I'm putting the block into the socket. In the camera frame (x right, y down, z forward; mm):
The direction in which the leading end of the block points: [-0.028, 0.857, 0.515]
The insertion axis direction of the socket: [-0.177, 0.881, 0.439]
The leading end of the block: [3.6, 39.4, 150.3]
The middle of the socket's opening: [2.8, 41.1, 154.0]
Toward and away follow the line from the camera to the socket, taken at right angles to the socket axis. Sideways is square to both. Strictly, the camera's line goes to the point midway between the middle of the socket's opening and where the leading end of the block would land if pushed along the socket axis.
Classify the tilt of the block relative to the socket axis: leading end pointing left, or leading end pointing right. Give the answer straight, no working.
Right

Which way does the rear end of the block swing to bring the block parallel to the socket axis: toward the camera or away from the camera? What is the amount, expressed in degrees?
6.0° away

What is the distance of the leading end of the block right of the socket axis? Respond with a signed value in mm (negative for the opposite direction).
1

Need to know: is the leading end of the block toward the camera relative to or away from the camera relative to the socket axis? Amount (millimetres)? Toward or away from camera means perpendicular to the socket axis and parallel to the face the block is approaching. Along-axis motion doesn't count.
2 mm toward
